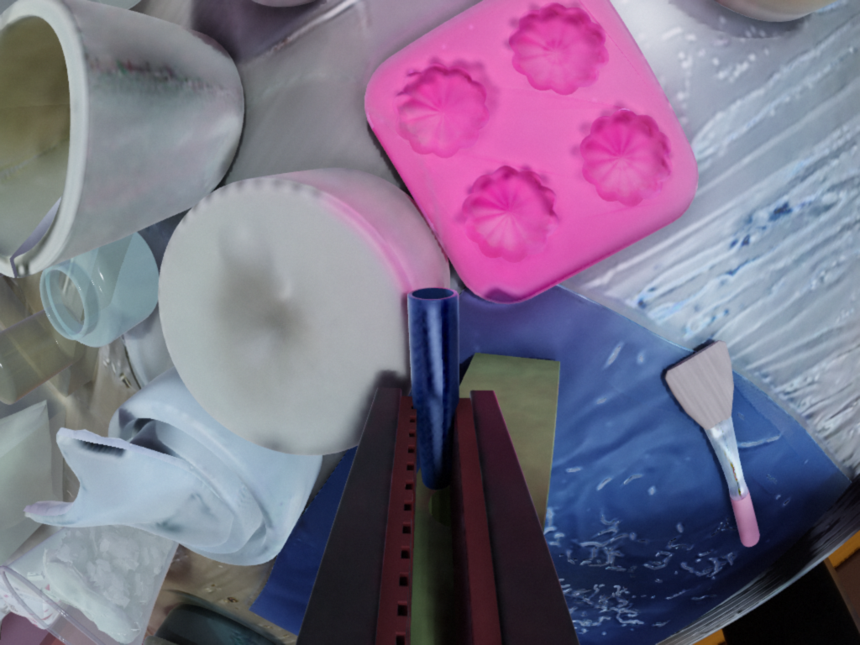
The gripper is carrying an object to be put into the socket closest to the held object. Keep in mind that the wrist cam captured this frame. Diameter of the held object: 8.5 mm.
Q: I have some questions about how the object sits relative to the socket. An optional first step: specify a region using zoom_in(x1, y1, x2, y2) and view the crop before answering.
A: zoom_in(300, 320, 540, 560)
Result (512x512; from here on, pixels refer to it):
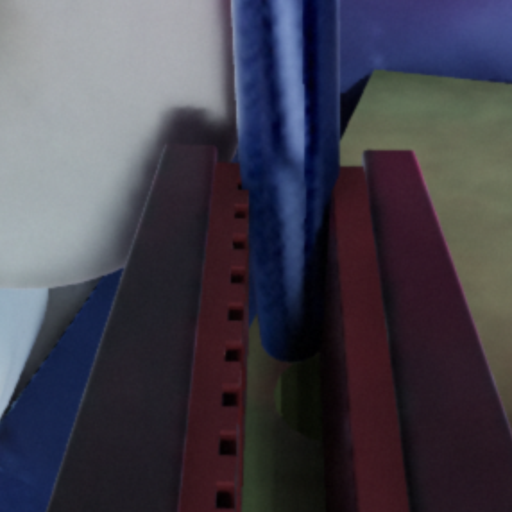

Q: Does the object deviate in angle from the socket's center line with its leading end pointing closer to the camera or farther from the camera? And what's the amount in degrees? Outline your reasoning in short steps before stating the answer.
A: If it were straight, the object would be seen about 47° from end-on
It's seen about 50° from end-on
Its tail end leans 50 - 47 = 3° farther from the camera, so its leading end points closer to the camera
=> 3° closer

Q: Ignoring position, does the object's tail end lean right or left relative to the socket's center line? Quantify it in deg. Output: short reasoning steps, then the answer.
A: Leading end at [293, 348]
30 mm back along its center line: [286, 62]
If it were straight, that would be at [290, 70]
The difference has a component of 4.8 px left
At about 12.33 px/mm, that's 4.8 / 12.33 = 0.4 mm
Its tail end leans asin(0.4 / 30) = 1° that way, so its leading end points right
=> 1° left

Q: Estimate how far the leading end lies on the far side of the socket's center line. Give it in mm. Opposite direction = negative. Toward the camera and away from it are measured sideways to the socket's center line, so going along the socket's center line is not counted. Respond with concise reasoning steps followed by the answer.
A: Leading end at [293, 348], socket at [342, 394]
Gap along the axis ≈ 4.5 mm
Pushed straight in, it lands at [294, 381]
Its miss has a component of 13.1 px farther from the camera
Scale that way ≈ 7.01 px/mm
Offset = 13.1 / 7.01 = 1.9 mm
=> 1.9

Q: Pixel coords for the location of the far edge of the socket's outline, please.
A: [341, 349]

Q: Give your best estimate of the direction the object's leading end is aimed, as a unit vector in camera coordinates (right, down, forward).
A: [0.03, 0.94, 0.33]

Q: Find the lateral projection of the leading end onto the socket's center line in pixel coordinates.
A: [343, 362]
